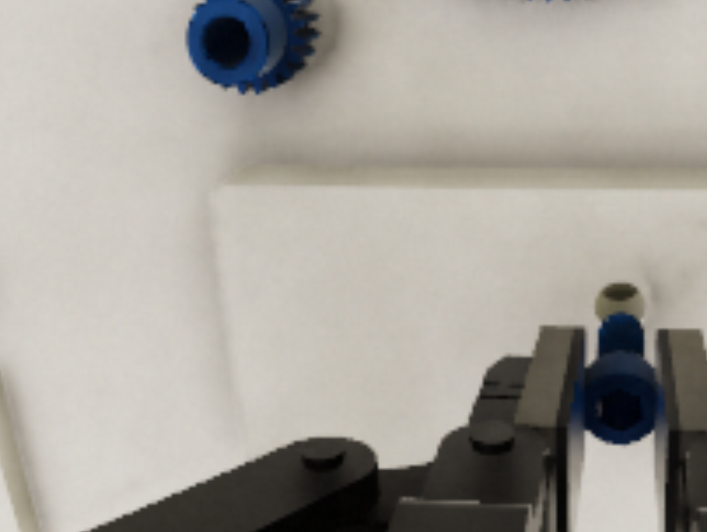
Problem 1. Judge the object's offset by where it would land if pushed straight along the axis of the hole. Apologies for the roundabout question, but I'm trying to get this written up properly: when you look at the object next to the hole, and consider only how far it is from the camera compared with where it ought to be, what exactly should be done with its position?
Move it closer to the camera
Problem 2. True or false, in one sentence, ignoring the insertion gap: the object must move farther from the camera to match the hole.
False, it must not move farther from the camera.
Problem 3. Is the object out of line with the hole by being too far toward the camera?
No
